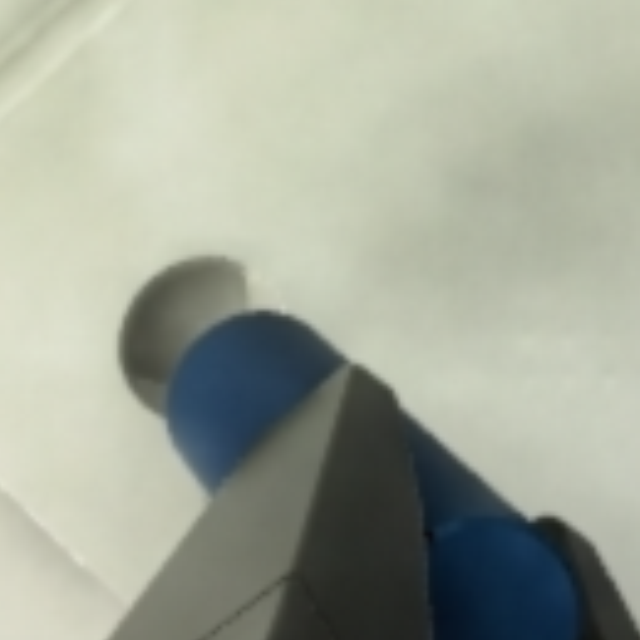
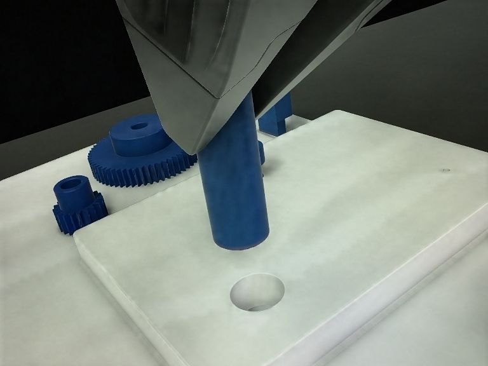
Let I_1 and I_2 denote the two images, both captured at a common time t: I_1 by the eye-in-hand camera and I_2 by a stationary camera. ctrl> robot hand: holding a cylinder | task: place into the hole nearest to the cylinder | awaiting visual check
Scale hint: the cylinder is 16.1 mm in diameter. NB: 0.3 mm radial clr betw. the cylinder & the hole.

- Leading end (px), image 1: [252, 398]
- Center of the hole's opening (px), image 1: [204, 341]
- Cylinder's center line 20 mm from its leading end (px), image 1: [326, 478]
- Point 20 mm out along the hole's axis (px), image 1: [259, 403]
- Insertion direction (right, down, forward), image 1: [-0.31, -0.12, 0.94]
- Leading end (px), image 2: [241, 234]
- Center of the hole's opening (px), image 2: [257, 291]
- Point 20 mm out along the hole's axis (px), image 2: [247, 238]
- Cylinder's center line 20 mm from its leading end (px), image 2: [231, 172]
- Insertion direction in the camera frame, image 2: [0.15, 0.86, 0.49]
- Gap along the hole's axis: 22.5 mm
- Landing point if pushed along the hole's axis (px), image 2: [252, 294]
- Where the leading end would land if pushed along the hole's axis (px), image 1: [190, 328]
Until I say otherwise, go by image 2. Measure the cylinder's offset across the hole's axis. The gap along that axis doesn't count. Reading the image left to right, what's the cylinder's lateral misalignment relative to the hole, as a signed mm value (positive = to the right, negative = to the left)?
-1.6 mm
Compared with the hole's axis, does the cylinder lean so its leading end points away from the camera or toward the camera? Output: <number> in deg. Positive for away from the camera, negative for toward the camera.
-1.0
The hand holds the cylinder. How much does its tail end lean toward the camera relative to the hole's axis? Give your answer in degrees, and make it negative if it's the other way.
-1.0
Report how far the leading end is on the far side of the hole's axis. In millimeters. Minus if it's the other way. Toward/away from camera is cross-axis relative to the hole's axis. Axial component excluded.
-1.1
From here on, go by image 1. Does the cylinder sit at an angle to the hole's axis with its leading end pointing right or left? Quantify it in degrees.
1.2° left
